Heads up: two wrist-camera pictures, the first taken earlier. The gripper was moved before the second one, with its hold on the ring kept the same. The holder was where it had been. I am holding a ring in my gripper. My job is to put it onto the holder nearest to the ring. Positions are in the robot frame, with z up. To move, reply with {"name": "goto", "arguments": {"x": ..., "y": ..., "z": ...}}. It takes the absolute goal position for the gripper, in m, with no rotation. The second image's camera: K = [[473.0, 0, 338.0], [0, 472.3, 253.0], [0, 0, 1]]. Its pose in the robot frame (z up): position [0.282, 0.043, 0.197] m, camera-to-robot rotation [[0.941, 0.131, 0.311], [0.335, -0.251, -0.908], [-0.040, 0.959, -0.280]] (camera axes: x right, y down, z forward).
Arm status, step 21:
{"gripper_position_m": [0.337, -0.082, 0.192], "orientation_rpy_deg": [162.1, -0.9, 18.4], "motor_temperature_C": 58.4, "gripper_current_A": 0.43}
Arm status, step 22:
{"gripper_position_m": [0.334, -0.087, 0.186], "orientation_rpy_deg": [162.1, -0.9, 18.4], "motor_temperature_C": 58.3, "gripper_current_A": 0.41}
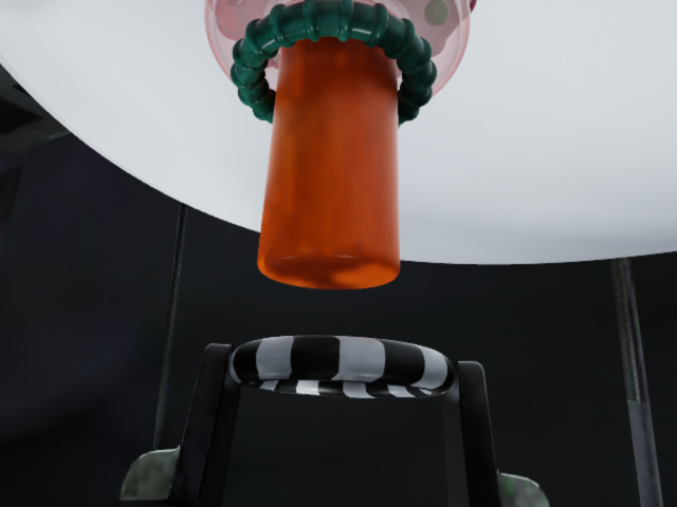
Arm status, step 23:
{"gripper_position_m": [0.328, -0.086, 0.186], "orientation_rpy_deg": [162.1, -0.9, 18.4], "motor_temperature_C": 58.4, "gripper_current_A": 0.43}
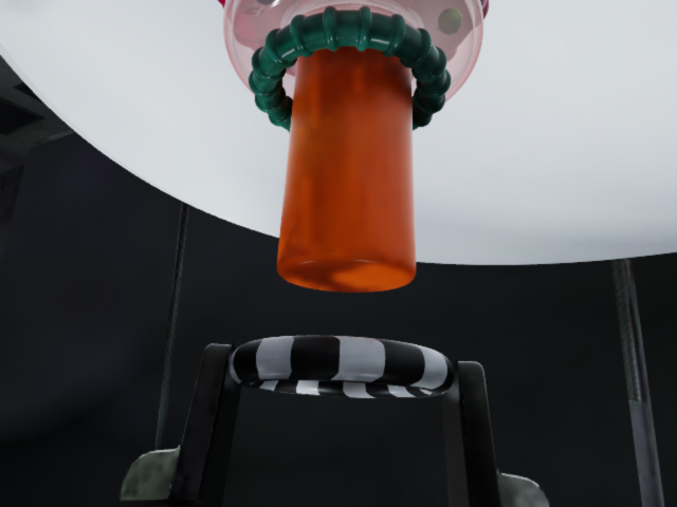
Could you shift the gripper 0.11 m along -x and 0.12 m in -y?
{"name": "goto", "arguments": {"x": 0.218, "y": -0.206, "z": 0.186}}
